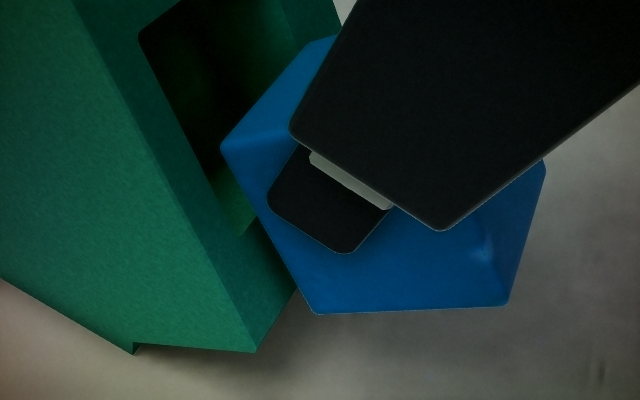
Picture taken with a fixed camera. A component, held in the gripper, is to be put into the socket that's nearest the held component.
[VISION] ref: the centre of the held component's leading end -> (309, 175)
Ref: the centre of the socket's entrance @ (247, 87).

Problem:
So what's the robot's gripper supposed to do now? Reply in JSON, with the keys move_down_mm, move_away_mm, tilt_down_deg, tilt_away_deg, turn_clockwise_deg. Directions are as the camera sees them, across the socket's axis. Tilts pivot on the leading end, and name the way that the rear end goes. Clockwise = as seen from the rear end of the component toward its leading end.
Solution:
{"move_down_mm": -22.6, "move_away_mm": -14.4, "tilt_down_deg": 5, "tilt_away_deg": 1, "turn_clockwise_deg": 1}

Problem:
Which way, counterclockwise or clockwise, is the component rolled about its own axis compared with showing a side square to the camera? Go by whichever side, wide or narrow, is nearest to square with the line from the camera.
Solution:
counterclockwise

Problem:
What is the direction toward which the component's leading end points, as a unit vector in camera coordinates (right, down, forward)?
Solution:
[-0.83, 0.12, 0.55]

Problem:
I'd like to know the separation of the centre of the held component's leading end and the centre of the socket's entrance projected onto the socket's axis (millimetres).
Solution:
5.2 mm

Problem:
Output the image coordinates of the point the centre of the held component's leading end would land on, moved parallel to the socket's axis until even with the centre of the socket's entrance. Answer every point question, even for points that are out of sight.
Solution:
(291, 176)

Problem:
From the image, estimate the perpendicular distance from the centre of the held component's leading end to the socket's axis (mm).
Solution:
26.8 mm
